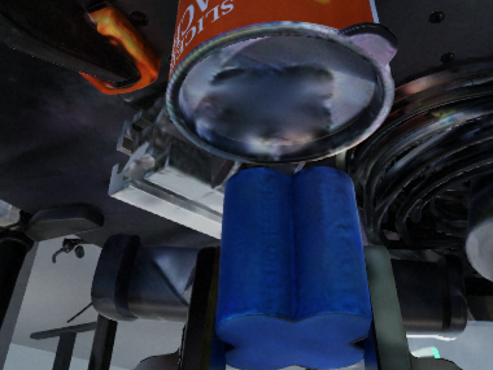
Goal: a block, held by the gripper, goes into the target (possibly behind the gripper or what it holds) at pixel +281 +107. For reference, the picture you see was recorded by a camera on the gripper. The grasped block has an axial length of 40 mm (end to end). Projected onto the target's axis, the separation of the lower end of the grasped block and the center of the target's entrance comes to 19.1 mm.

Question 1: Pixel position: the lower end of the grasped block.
[288, 204]

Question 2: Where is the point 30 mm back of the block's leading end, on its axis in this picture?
[292, 304]

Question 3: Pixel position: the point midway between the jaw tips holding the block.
[292, 264]

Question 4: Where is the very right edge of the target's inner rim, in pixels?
[381, 103]

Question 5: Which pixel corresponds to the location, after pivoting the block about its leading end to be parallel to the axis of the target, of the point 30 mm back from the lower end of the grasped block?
[293, 310]

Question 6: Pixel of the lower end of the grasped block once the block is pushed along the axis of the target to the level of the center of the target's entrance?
[286, 150]

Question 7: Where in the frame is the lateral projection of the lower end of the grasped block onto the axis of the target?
[283, 165]

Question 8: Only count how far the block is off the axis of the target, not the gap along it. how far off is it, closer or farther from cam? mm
farther, 22.8 mm

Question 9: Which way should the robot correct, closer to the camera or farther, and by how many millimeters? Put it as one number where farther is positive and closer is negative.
-22.8 mm

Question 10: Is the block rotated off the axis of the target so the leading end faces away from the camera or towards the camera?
away

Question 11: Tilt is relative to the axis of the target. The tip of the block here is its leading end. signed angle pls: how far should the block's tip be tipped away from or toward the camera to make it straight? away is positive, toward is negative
-8°
